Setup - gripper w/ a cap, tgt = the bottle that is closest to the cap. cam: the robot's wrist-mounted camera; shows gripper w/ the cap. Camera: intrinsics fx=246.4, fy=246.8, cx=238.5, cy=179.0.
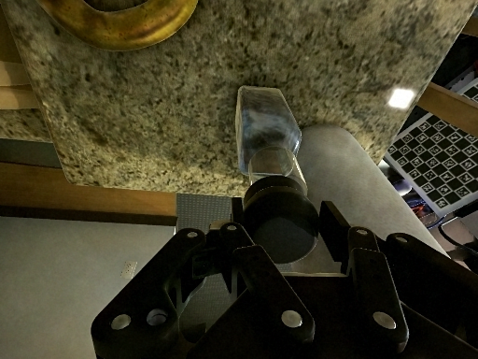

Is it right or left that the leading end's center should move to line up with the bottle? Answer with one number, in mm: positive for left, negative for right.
-5
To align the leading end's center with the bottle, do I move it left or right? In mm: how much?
right, 5 mm
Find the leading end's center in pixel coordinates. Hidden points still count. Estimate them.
(274, 202)
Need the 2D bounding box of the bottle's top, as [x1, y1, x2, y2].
[253, 175, 307, 215]
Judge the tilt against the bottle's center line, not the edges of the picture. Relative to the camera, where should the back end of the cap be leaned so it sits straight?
Away from the camera
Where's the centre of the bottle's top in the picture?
(280, 196)
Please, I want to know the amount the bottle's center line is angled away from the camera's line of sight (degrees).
45°
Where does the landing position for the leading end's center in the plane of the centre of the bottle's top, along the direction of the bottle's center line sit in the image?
(273, 197)
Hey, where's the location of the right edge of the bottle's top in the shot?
(307, 190)
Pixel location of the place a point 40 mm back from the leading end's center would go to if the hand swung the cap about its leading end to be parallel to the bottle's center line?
(283, 246)
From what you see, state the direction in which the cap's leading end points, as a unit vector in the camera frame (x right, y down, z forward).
[-0.01, -0.49, 0.87]
